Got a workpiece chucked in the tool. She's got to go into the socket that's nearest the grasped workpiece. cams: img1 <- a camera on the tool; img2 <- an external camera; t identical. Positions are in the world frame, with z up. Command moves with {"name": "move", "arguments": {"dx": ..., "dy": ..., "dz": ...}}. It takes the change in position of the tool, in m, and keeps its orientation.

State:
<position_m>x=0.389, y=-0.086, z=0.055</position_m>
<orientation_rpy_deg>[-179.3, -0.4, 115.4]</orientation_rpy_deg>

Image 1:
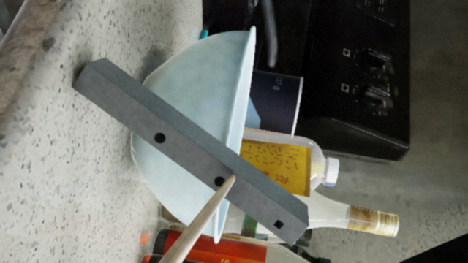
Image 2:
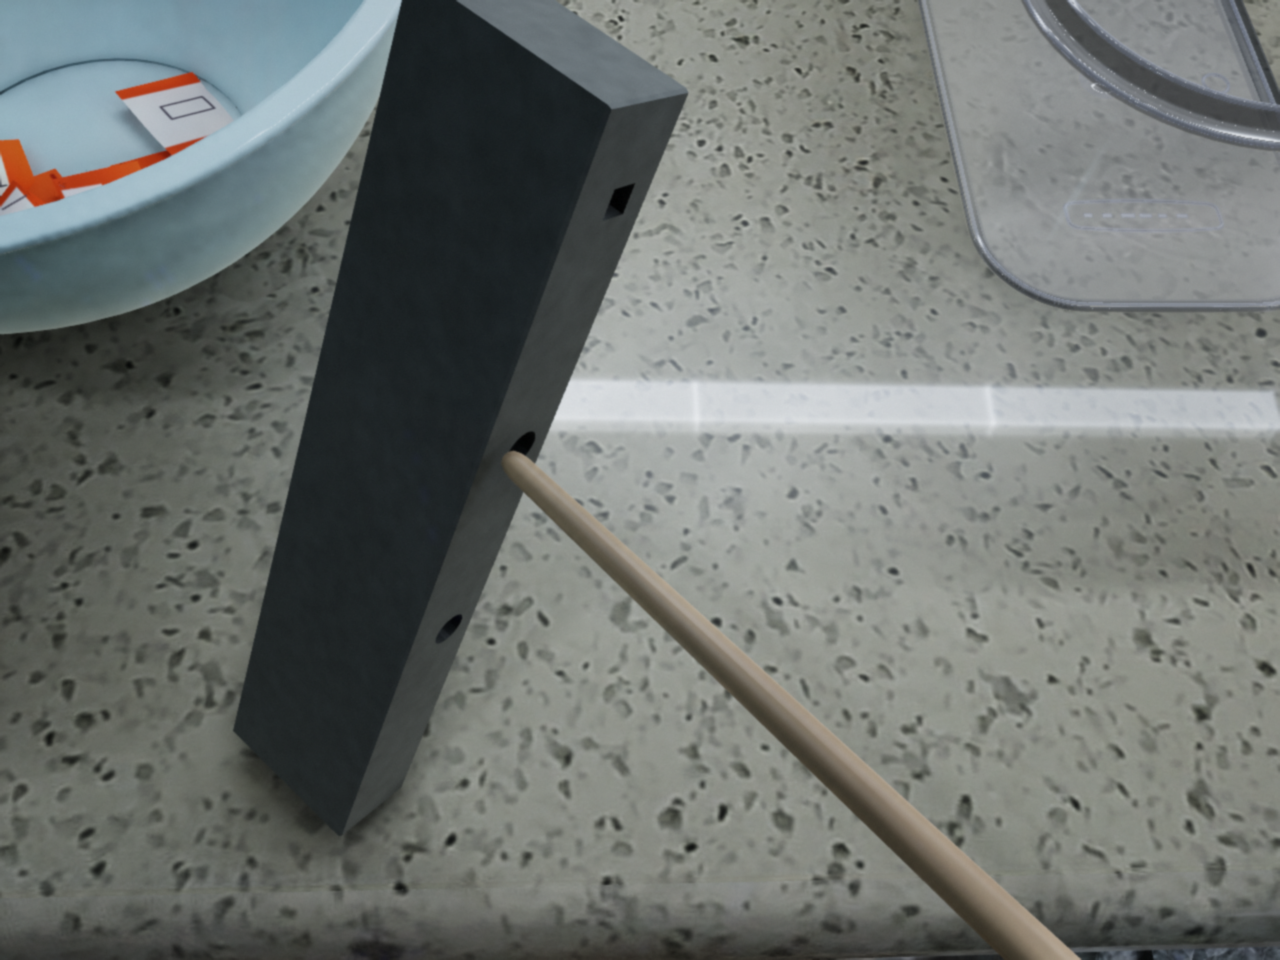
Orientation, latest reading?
[-179.3, -0.4, 115.4]
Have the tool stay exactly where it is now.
{"name": "move", "arguments": {"dx": 0.000, "dy": 0.000, "dz": 0.000}}
